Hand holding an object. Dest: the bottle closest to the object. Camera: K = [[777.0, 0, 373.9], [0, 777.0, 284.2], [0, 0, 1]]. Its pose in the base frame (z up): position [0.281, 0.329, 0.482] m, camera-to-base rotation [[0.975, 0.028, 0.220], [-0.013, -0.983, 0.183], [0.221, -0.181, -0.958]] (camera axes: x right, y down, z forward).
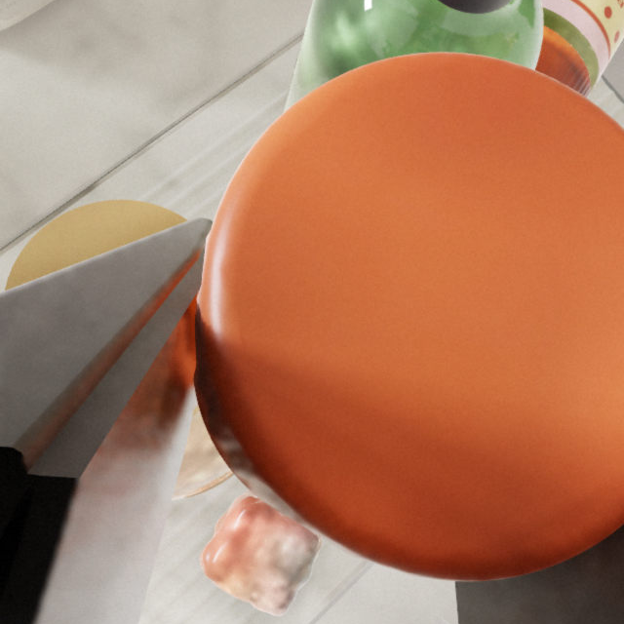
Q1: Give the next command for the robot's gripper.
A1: Shift the object 18.6 mm to the left and 6.3 mm toward the top of the picture. Then push it straight on.
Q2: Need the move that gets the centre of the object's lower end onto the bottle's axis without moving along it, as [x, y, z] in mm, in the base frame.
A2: [-18.5, 6.5, 0.0]
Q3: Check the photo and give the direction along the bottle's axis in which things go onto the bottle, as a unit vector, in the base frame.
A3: [0.00, 0.00, -1.00]
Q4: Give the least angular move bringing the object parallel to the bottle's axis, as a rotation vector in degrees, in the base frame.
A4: [1, -1, 0]
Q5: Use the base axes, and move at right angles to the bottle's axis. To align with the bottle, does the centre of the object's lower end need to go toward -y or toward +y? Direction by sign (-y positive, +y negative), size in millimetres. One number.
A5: -6.5
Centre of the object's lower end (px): (367, 354)
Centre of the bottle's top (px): (121, 305)
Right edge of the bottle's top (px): (233, 309)
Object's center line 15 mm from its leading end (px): (434, 319)
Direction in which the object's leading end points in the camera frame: [-0.23, 0.20, 0.95]
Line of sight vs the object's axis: 14.7°
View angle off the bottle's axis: 10.3°
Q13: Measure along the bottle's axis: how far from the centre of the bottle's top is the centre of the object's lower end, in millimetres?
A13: Hard to tell when looking along the axis: about 18 to 29 mm. A side view would settle it.
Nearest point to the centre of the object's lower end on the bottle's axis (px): (90, 252)
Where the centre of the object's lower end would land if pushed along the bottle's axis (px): (318, 376)
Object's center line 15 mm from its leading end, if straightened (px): (431, 326)
